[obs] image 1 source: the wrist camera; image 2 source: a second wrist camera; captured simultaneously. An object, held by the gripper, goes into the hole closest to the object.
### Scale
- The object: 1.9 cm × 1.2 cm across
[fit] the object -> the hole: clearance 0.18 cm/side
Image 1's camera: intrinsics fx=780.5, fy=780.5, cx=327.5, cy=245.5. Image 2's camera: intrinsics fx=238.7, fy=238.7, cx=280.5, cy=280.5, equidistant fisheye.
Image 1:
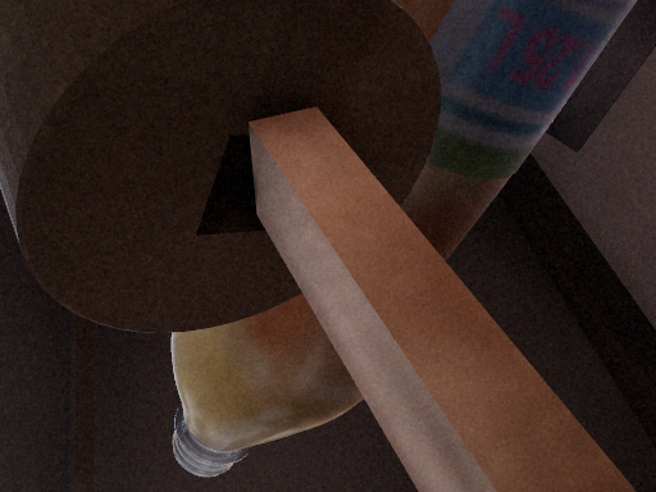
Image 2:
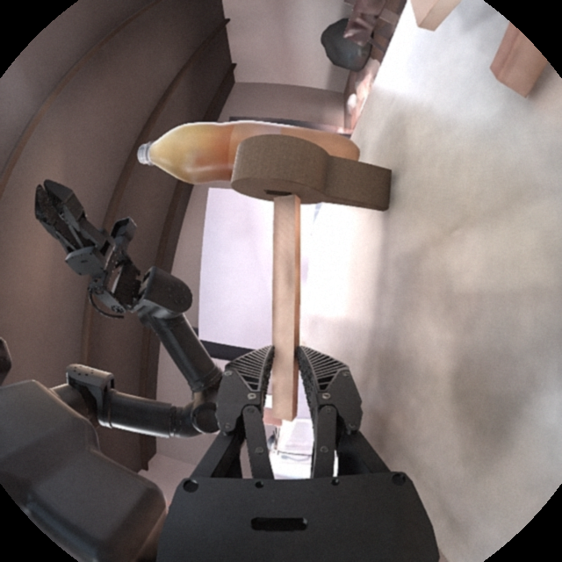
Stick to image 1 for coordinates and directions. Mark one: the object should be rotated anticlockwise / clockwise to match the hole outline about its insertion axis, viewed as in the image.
clockwise

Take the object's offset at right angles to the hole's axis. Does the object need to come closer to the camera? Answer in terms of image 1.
No.

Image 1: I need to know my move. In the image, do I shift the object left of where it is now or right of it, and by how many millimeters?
Left of it, 7.3 mm

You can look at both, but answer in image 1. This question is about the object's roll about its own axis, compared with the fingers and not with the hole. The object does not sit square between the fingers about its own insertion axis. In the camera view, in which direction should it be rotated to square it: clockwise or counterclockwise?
Clockwise

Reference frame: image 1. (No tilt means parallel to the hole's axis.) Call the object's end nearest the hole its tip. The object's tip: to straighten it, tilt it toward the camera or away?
Toward, by 11°.
